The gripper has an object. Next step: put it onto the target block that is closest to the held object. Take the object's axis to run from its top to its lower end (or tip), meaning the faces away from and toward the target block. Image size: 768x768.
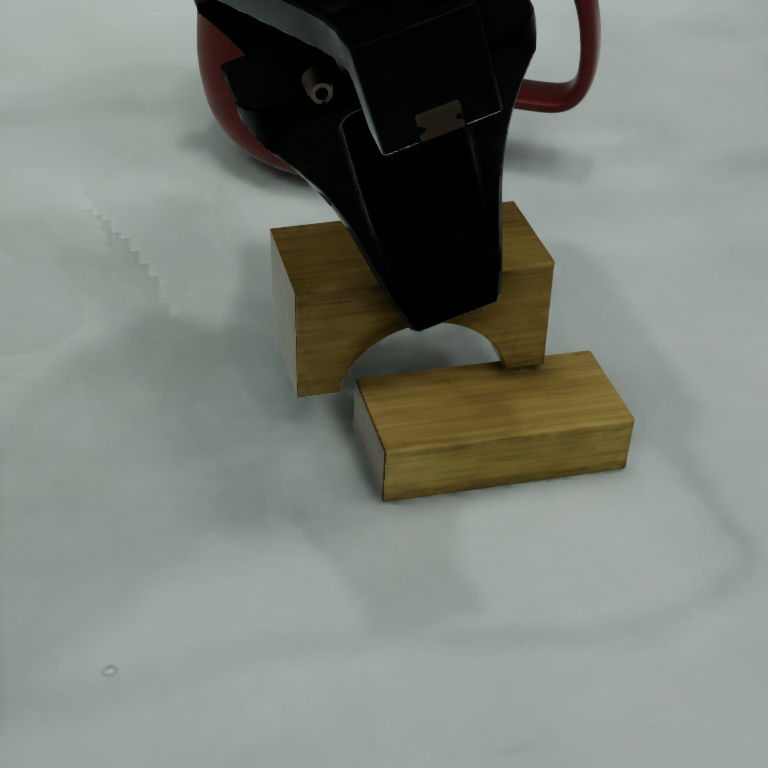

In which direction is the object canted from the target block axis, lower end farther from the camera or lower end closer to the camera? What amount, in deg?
0 degrees
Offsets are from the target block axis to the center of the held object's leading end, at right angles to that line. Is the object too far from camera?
Yes
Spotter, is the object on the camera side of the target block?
No
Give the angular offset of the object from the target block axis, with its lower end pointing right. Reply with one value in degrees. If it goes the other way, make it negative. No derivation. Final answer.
1
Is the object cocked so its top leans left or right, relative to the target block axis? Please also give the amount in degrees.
Left, 1 degree
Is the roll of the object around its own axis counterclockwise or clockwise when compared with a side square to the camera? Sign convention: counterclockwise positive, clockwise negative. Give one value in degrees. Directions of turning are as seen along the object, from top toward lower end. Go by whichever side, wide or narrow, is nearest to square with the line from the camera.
17
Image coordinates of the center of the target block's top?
(493, 397)
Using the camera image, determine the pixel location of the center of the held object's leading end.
(406, 345)
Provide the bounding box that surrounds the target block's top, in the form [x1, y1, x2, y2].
[353, 347, 637, 453]
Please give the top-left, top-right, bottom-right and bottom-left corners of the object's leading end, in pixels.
(272, 327), (504, 297), (544, 364), (297, 399)
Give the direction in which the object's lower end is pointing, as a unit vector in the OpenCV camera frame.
[-0.02, 0.80, 0.60]
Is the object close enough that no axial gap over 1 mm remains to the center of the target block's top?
Yes
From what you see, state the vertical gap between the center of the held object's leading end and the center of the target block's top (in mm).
0.9 mm
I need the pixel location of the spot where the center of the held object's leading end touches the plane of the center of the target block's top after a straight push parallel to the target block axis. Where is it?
(406, 348)
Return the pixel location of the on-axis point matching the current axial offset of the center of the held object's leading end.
(494, 394)
